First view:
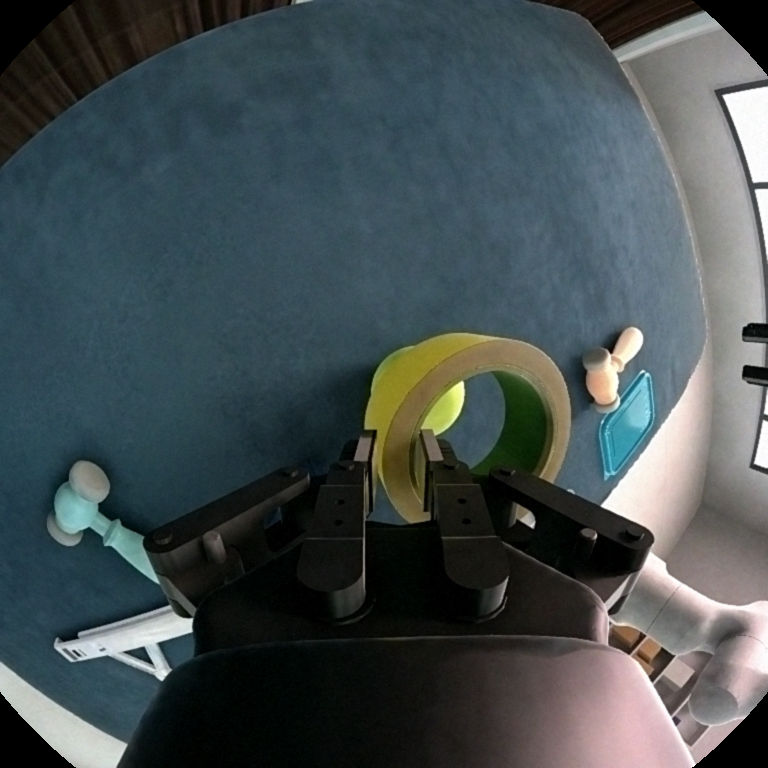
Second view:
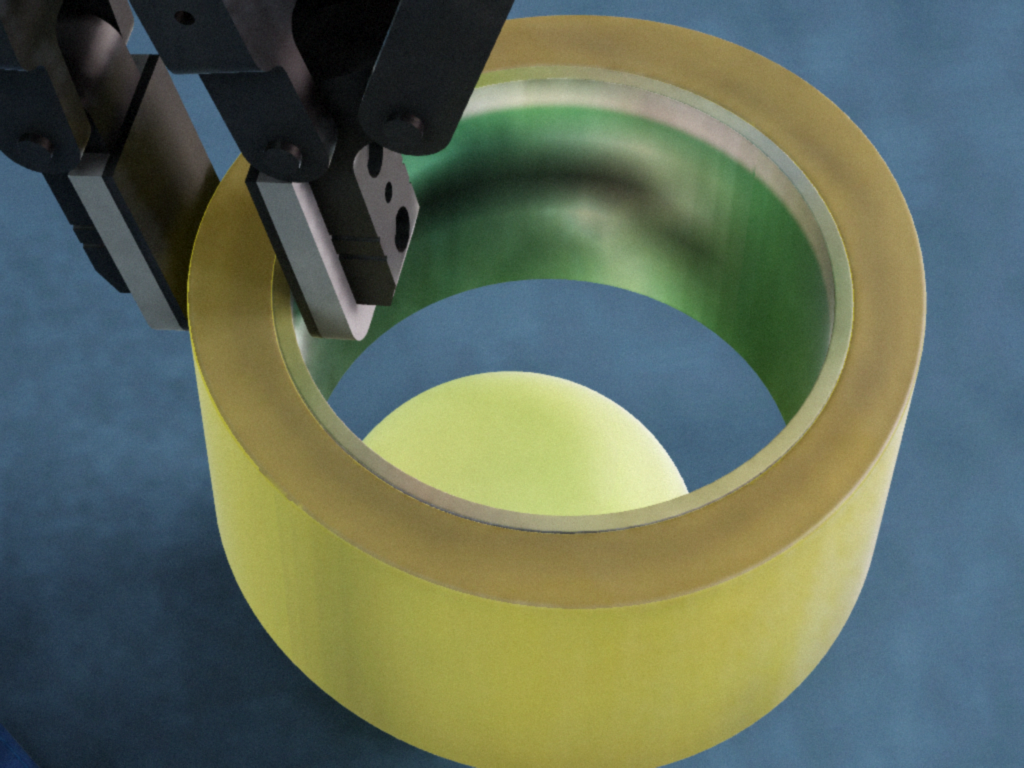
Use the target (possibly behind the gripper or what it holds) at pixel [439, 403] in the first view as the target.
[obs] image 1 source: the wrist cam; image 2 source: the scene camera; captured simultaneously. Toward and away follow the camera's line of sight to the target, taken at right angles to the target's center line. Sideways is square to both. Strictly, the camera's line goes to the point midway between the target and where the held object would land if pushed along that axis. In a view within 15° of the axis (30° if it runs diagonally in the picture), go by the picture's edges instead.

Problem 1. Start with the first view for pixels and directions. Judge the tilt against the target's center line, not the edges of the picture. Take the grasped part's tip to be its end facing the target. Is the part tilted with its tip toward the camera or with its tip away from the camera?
It's tilted 7° with its tip away from the camera.
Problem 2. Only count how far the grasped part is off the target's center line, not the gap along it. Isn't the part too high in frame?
No
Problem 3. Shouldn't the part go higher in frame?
Yes
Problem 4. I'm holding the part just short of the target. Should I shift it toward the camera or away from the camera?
I should shift it toward the camera.
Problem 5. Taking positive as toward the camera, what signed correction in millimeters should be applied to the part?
+5.4 mm
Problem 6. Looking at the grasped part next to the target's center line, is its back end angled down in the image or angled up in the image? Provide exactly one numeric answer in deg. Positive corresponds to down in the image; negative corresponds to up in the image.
4
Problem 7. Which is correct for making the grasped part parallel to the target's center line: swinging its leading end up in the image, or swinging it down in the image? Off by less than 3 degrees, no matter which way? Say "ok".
Down
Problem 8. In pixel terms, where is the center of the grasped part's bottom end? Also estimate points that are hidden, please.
(451, 419)
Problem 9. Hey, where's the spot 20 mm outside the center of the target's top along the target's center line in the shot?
(457, 411)
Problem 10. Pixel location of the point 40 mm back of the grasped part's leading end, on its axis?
(482, 442)
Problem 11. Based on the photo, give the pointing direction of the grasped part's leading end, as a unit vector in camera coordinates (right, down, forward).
[-0.20, -0.19, 0.96]
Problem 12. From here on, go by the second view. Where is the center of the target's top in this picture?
(540, 466)
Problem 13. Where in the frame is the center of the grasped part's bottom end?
(554, 473)
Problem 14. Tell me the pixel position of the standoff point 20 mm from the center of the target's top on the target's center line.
(561, 400)
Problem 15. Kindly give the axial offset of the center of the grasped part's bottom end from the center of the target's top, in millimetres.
11.2 mm
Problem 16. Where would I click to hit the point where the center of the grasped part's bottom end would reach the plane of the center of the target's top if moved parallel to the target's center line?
(542, 509)
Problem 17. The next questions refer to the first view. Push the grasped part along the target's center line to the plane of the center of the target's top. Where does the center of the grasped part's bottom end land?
(442, 414)
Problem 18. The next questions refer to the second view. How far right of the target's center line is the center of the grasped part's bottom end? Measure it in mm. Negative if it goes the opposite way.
2.3
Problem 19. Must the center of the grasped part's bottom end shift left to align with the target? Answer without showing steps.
Yes
